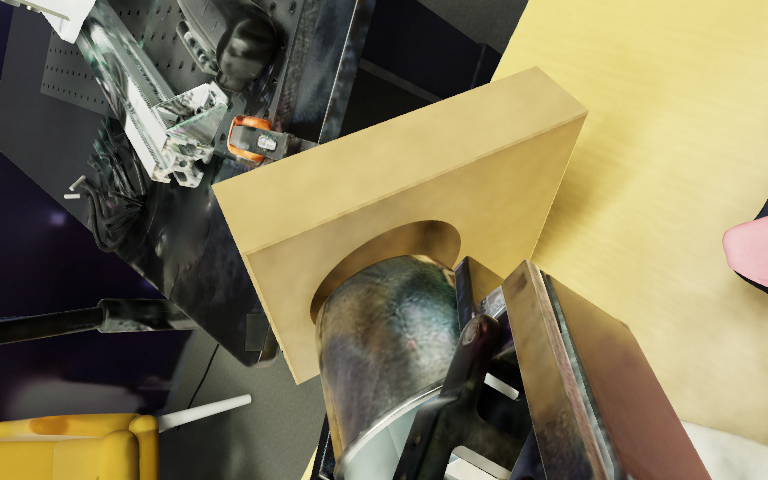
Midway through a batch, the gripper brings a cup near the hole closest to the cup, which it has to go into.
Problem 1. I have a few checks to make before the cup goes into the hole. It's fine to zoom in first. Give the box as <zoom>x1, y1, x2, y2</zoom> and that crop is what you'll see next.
<zoom>150, 120, 510, 480</zoom>
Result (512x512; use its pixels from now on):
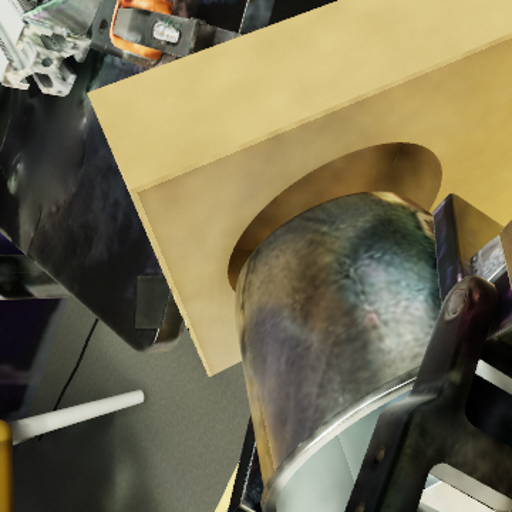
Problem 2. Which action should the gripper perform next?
Swing the cup's tail end 4° right and 5° away from the camera, pivoting on its leading end. Shift the cup 6.3 mm right and 1.3 mm towards the camera. Then slide it straight in.
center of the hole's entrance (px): (339, 229)
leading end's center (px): (331, 259)
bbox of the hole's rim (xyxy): [228, 142, 441, 304]
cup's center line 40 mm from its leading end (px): (395, 384)
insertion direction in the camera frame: [-0.47, -0.71, 0.52]
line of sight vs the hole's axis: 63°
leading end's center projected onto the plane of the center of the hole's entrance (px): (321, 243)
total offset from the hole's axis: 6.4 mm
